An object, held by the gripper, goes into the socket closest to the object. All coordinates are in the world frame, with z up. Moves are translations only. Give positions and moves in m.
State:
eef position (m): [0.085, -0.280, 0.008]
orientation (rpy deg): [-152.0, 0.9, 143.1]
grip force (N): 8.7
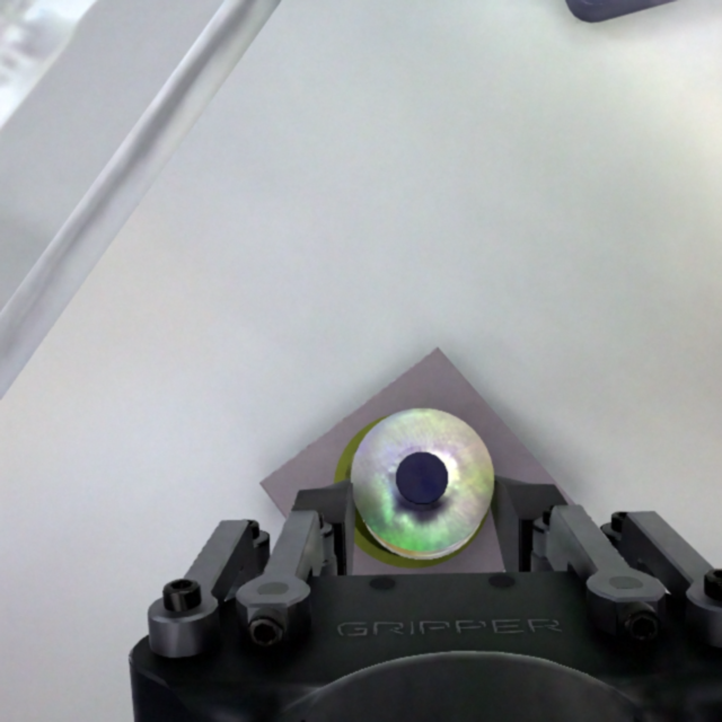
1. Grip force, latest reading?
8.7 N
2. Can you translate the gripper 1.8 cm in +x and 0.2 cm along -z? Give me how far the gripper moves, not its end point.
[0.018, 0.000, -0.002]
